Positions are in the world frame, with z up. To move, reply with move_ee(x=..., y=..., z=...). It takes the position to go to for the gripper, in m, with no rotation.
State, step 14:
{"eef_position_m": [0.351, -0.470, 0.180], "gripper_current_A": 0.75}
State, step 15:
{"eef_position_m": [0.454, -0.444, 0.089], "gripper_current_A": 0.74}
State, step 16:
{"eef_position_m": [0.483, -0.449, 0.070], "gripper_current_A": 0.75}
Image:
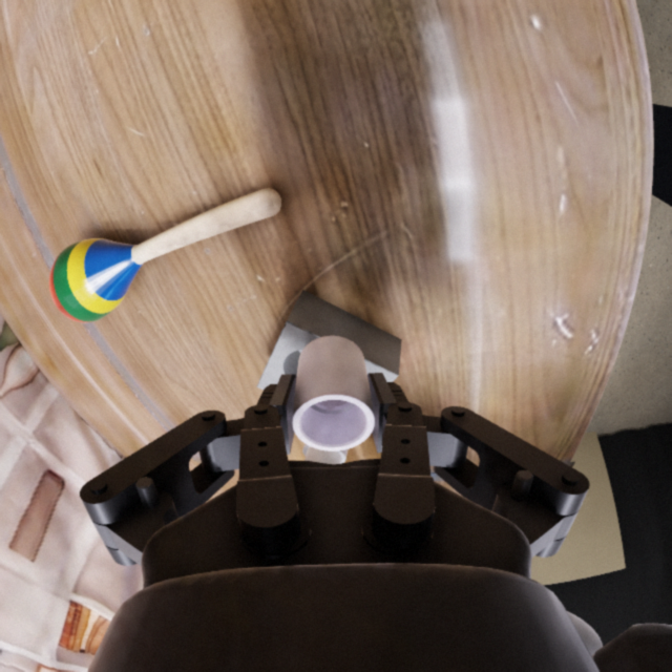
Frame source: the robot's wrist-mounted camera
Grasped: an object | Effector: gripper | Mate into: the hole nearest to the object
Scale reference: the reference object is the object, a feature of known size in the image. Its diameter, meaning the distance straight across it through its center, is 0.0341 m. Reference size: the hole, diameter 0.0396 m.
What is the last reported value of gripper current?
0.75 A

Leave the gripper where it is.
move_ee(x=0.483, y=-0.449, z=0.070)

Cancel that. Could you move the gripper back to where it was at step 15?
move_ee(x=0.454, y=-0.444, z=0.089)
